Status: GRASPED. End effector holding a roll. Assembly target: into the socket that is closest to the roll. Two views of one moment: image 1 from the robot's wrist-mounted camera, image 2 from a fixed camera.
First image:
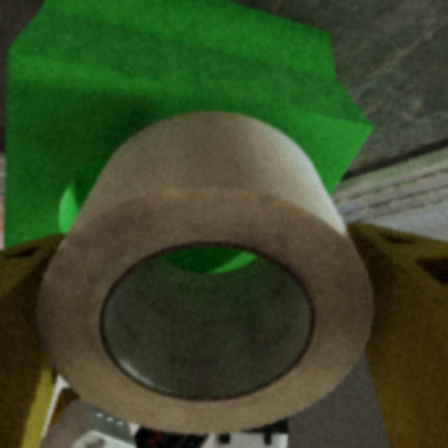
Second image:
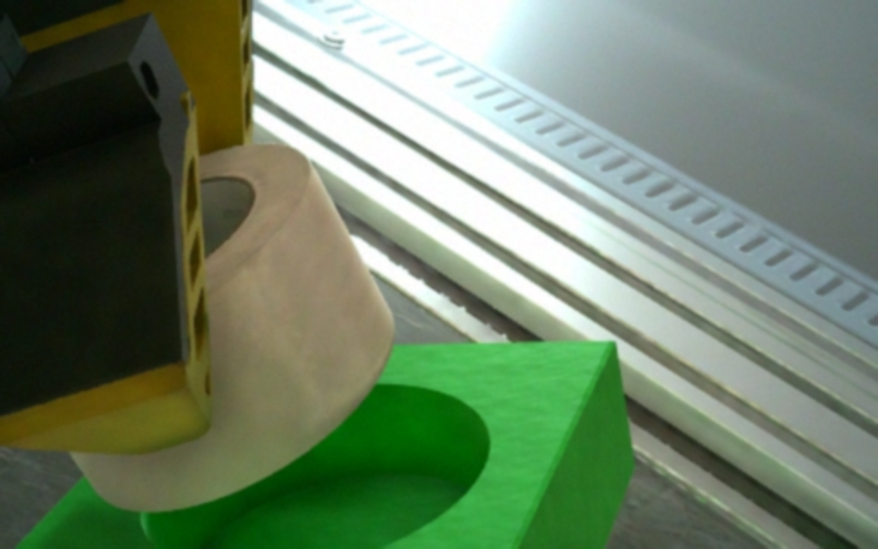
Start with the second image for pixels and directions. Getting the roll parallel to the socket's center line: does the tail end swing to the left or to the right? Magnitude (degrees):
14 deg right

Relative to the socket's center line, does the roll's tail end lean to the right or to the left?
left

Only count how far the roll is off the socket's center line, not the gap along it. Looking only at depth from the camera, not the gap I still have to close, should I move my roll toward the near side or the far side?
Toward the near side.

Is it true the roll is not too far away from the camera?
No

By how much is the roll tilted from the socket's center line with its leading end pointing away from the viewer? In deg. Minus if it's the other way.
3

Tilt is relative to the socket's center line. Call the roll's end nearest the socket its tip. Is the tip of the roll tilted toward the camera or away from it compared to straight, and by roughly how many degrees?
Away from the camera, 3°

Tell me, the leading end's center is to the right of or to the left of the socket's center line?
left

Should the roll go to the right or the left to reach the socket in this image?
The right
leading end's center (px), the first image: (210, 217)
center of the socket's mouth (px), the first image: (168, 221)
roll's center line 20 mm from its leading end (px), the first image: (209, 268)
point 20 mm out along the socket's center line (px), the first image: (169, 276)
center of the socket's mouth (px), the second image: (315, 469)
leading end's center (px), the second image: (241, 393)
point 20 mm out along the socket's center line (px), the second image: (292, 376)
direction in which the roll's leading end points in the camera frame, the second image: [0.40, 0.80, 0.45]
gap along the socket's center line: 11.9 mm
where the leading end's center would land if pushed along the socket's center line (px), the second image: (255, 446)
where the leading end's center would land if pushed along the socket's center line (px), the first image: (206, 188)
